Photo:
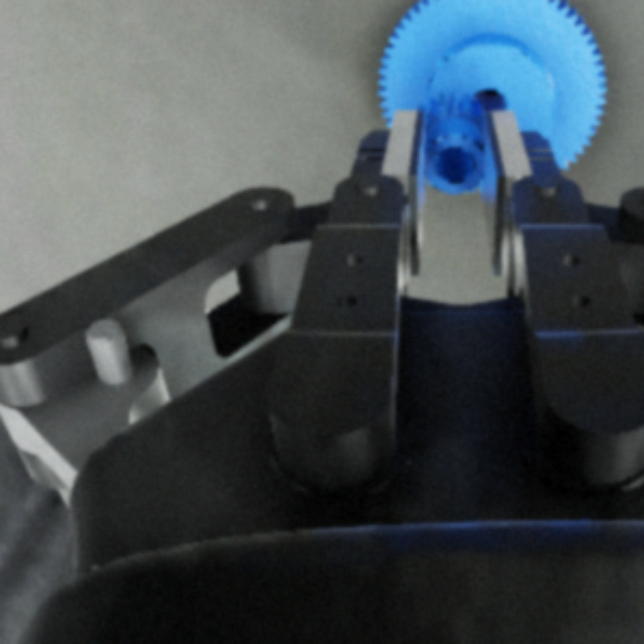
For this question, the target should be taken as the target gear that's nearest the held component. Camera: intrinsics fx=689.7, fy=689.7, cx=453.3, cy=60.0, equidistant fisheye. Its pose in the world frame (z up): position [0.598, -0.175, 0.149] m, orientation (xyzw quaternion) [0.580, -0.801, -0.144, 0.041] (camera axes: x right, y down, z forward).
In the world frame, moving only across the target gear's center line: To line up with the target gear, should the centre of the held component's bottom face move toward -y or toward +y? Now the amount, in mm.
10.6 mm -y
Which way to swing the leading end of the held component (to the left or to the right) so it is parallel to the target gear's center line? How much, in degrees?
7° right
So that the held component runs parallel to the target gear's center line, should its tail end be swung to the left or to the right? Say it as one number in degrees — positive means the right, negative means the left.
-7
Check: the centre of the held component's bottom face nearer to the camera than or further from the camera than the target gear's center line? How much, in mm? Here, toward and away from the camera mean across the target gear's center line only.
7.9 mm further
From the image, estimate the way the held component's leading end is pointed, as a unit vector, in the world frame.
[0.05, 0.12, -0.99]
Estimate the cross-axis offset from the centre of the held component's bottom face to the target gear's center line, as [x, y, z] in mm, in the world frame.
[2.9, -10.6, 0.0]
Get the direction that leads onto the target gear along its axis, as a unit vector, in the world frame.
[0.00, 0.00, -1.00]
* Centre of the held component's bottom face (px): (452, 131)
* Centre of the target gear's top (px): (489, 105)
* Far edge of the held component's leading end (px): (444, 169)
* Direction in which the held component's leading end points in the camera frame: [-0.03, -0.29, 0.96]
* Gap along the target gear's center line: 2.6 mm
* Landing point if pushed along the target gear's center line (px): (453, 127)
